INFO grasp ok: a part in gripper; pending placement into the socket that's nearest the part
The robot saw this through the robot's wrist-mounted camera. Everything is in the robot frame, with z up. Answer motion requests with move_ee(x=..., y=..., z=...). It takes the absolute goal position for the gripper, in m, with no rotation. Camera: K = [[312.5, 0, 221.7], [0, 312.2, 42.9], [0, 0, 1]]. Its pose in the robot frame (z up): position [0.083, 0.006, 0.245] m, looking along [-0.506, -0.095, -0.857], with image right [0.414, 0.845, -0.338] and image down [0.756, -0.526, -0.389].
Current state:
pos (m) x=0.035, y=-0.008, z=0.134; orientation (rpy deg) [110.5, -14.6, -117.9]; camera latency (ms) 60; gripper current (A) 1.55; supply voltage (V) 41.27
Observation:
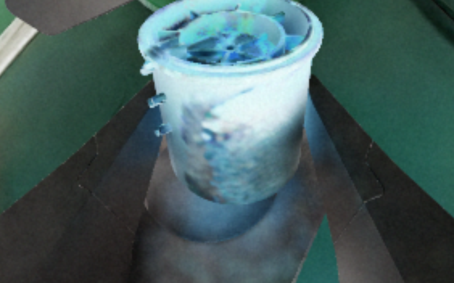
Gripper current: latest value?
1.55 A
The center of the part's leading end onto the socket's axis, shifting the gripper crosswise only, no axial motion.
move_ee(x=0.035, y=-0.018, z=0.139)
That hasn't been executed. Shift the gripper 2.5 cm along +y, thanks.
move_ee(x=0.035, y=0.017, z=0.134)
